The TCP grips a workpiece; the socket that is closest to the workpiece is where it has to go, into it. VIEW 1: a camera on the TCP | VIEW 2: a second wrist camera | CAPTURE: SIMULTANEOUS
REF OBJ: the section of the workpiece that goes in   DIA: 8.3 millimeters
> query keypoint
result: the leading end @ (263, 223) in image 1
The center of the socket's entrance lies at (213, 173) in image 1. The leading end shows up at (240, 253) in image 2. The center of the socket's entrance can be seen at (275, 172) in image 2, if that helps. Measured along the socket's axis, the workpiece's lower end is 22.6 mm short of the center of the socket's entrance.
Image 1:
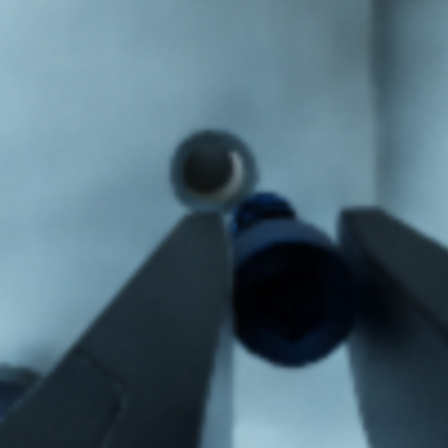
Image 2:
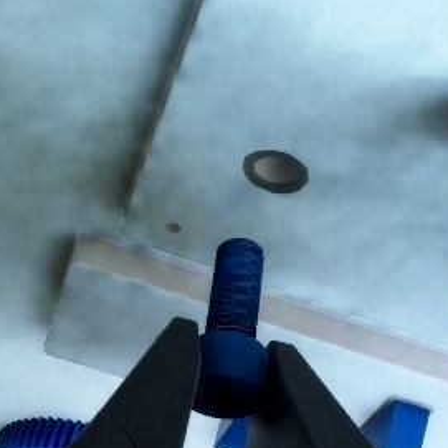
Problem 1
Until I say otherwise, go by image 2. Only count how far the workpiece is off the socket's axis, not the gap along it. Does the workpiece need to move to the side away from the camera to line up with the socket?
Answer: Yes

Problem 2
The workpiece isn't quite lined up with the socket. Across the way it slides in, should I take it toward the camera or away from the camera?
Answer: away

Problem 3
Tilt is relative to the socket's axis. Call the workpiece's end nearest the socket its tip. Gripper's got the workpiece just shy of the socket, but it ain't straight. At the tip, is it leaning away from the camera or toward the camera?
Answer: Away

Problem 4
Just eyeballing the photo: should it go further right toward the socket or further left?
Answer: It should go further right.
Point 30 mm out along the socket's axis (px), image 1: (245, 205)
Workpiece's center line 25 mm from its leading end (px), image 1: (288, 293)
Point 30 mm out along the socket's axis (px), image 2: (244, 305)
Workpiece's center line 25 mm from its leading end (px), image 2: (224, 380)
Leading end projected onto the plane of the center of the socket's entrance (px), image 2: (265, 156)
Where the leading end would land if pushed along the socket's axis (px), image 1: (236, 196)
